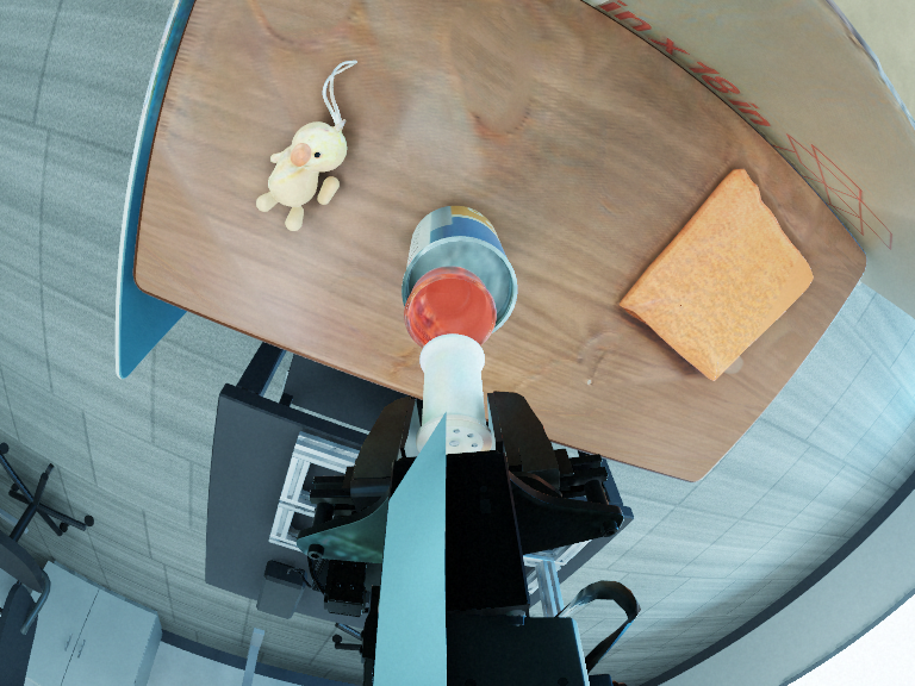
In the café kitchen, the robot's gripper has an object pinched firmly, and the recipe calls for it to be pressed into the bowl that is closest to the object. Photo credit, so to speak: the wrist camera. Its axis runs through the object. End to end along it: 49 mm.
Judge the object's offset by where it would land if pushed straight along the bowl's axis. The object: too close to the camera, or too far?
Too far
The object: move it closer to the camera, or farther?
Closer
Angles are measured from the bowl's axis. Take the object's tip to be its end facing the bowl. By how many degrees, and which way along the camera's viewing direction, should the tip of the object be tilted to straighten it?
8° away from the camera
